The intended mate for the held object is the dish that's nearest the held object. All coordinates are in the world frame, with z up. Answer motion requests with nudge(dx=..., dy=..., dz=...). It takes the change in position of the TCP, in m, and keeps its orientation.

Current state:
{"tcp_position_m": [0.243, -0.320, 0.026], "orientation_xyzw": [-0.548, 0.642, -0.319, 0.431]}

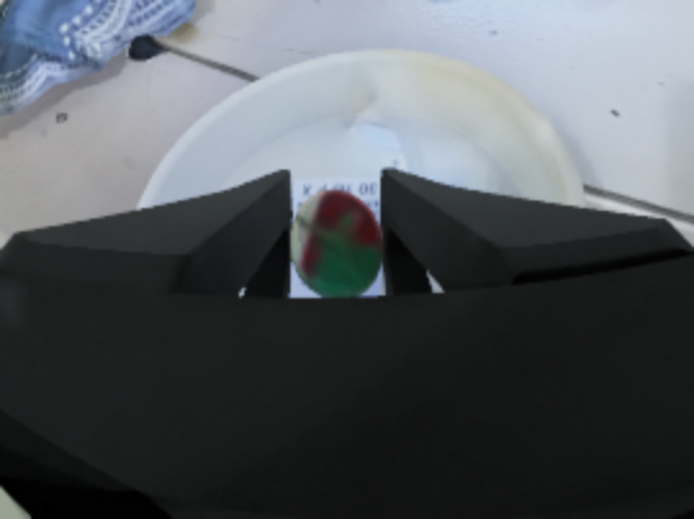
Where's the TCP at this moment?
[0.243, -0.320, 0.026]
